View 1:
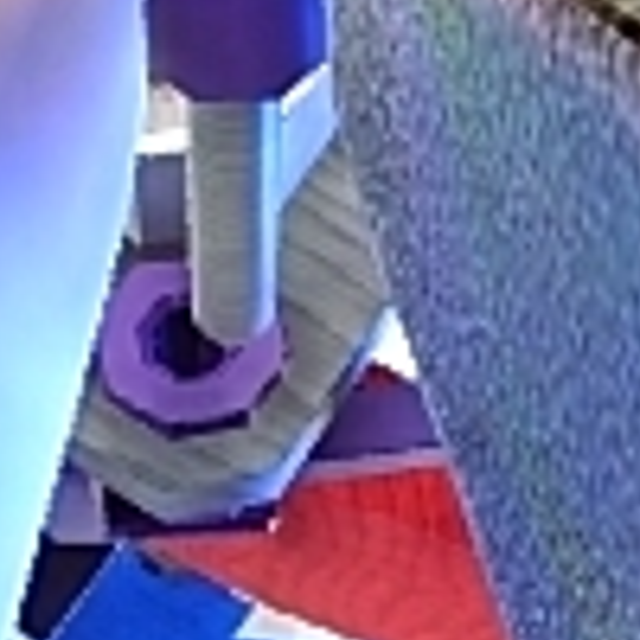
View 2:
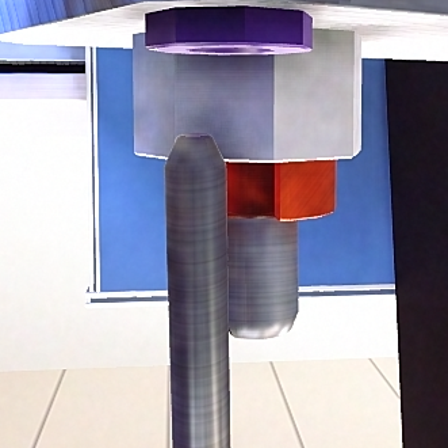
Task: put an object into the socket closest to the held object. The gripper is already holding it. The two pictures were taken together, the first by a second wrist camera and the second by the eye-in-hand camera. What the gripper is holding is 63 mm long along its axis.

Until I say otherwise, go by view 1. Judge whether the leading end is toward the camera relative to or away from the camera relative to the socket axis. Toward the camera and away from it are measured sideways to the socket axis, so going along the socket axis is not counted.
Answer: toward
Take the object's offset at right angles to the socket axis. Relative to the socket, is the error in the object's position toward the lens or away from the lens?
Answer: Toward the lens
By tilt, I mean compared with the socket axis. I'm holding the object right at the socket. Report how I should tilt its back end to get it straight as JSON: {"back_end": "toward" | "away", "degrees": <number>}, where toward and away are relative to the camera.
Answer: {"back_end": "toward", "degrees": 5}
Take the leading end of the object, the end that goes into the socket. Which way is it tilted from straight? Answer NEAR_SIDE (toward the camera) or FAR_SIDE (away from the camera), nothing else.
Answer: NEAR_SIDE
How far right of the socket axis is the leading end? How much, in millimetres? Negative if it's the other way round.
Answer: 4
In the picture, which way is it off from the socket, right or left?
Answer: right
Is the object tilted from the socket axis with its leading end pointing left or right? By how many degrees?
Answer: 0°
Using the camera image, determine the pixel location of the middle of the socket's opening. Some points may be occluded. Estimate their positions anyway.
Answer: (190, 336)
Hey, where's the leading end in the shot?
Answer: (232, 329)
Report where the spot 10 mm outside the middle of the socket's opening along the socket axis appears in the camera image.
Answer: (188, 292)
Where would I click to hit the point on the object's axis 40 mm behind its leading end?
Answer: (234, 44)
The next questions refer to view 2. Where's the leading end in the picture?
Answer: (194, 134)
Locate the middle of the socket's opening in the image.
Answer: (230, 50)
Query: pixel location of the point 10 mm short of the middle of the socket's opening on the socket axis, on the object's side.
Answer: (230, 137)
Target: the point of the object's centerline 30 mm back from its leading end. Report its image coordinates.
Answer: (200, 386)
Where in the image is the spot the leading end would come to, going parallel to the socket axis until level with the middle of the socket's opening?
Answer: (194, 48)
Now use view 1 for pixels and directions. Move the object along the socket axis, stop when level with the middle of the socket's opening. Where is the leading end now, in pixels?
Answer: (231, 369)
